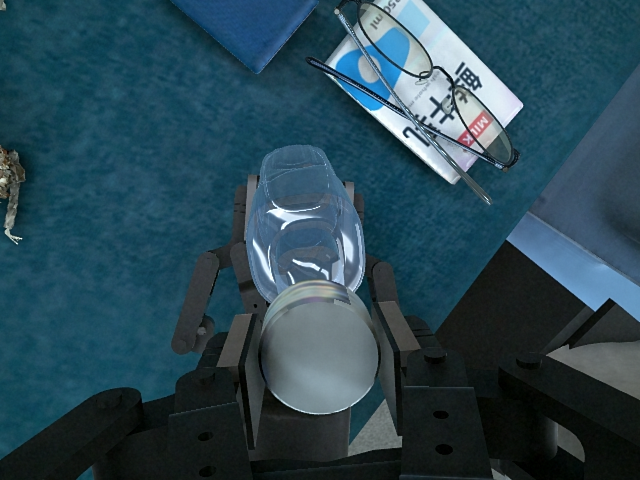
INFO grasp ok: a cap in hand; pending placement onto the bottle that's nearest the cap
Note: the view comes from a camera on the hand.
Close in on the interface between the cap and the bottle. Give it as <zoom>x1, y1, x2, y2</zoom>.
<zoom>220, 170, 450, 400</zoom>
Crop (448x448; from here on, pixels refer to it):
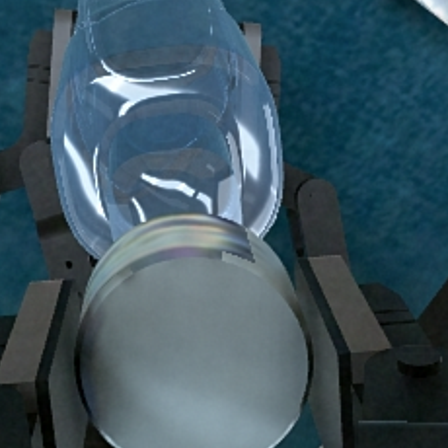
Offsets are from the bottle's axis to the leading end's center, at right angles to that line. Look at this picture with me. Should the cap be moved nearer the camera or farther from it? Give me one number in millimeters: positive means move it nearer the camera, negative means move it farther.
+1.7 mm
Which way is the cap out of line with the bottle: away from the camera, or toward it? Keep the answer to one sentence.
It is out of line away from the camera.
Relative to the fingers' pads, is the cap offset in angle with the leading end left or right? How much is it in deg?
1 degree left
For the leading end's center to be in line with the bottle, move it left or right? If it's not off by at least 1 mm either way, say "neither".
neither
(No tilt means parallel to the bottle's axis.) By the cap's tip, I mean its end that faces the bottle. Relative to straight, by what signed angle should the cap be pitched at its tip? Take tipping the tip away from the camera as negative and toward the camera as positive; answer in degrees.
+7°
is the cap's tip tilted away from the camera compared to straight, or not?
yes
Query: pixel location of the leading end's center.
[190, 317]
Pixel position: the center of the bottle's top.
[175, 214]
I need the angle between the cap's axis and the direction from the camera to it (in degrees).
23
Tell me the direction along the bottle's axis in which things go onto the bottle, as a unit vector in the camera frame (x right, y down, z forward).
[-0.07, -0.33, 0.94]
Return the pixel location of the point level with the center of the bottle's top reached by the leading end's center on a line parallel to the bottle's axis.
[178, 222]
